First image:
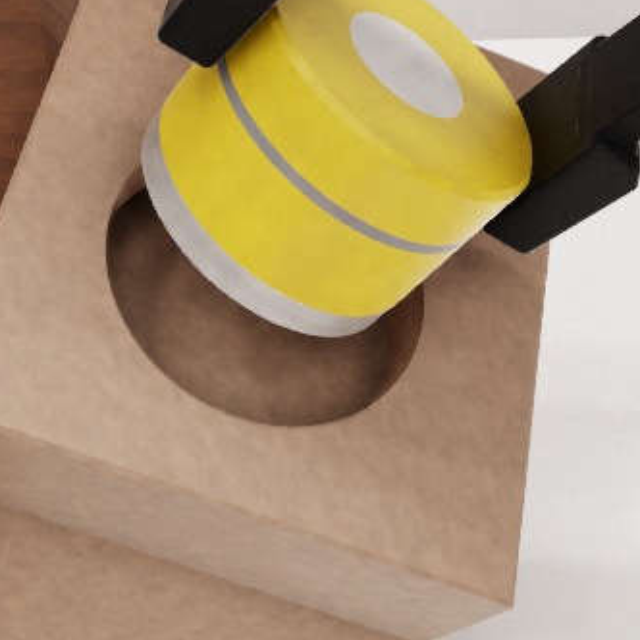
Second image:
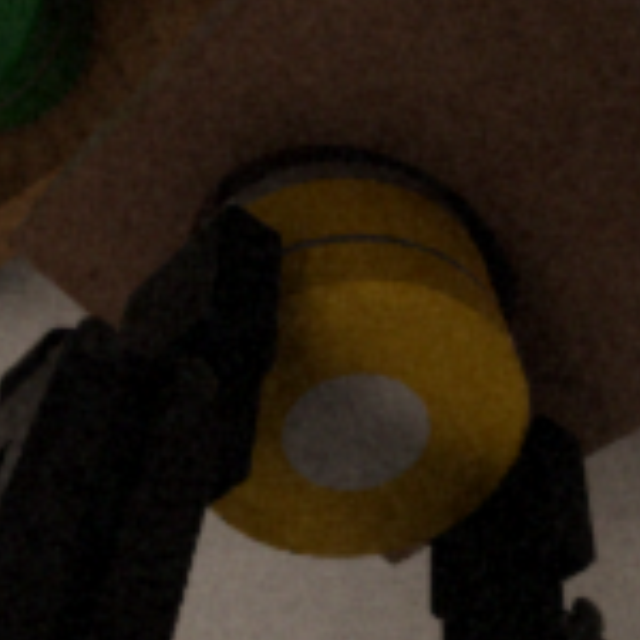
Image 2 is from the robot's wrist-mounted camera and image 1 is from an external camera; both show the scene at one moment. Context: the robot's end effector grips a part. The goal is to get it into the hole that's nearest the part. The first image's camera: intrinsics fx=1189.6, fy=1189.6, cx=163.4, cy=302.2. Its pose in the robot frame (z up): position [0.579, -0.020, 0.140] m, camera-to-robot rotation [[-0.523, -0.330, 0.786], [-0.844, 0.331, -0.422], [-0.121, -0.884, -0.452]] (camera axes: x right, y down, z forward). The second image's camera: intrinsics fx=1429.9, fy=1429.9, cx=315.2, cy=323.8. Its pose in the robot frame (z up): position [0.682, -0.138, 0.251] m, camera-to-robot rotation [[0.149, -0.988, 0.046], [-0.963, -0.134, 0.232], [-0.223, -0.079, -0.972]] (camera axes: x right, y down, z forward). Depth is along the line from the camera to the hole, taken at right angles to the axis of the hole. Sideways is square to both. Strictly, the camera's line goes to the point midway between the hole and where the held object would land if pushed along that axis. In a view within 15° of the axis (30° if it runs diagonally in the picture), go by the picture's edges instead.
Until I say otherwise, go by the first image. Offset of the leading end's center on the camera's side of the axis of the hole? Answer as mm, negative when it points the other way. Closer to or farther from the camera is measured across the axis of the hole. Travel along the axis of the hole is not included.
-1.8
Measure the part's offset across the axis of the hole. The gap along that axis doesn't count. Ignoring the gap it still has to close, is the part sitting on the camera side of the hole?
No
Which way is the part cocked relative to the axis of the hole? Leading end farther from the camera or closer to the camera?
Closer
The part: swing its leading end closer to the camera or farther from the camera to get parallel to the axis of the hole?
Farther
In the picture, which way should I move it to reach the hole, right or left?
right
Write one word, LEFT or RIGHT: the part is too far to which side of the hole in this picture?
LEFT
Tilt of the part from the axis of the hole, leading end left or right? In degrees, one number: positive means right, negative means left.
-7
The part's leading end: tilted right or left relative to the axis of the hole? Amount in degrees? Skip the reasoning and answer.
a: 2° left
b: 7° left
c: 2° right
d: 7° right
b
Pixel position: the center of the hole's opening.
x=269, y=267
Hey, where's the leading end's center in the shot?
x=268, y=214
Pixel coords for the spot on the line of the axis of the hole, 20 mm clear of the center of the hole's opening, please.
x=328, y=189
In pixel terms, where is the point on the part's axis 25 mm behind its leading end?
x=395, y=76
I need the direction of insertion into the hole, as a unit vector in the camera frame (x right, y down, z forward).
[-0.26, 0.43, 0.86]
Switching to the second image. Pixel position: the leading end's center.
x=330, y=296
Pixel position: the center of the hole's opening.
x=347, y=292
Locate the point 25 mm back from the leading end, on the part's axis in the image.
x=354, y=422
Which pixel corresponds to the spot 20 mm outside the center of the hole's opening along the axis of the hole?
x=305, y=392
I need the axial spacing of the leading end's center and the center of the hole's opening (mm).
6.9 mm
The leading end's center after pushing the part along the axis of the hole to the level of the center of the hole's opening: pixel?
x=344, y=263
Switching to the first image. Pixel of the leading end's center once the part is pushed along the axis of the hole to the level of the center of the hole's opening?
x=250, y=240
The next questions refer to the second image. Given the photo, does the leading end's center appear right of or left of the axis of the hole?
Left
